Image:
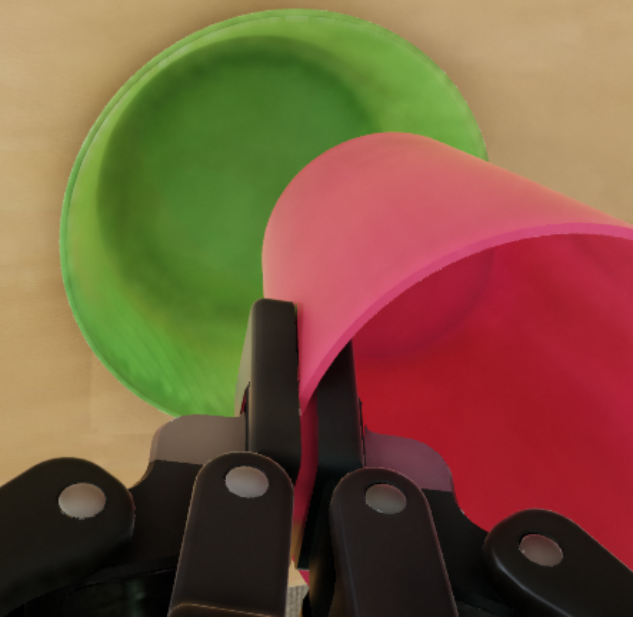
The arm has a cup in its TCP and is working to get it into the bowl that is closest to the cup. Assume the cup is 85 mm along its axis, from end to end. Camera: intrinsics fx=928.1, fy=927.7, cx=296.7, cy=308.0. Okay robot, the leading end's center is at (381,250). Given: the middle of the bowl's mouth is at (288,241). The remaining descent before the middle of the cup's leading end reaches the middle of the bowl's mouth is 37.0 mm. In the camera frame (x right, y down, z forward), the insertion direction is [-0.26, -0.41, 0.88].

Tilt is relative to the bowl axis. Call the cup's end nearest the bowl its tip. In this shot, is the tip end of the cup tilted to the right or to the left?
It's tilted to the right.
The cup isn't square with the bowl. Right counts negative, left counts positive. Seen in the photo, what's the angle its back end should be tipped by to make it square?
-4°
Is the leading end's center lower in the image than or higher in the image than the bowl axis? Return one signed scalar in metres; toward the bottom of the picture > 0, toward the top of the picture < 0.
-0.010
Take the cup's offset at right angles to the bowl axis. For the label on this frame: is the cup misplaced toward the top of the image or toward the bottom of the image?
Top
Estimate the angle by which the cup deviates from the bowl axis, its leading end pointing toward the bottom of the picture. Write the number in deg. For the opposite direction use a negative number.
-1
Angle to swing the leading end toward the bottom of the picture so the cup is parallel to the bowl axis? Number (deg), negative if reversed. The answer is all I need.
1
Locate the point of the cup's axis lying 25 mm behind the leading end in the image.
(413,295)
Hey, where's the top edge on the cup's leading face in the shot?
(387,130)
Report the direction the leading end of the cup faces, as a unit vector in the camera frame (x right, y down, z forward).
[-0.18, -0.43, 0.89]
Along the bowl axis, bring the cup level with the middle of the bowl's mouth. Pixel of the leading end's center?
(334,202)
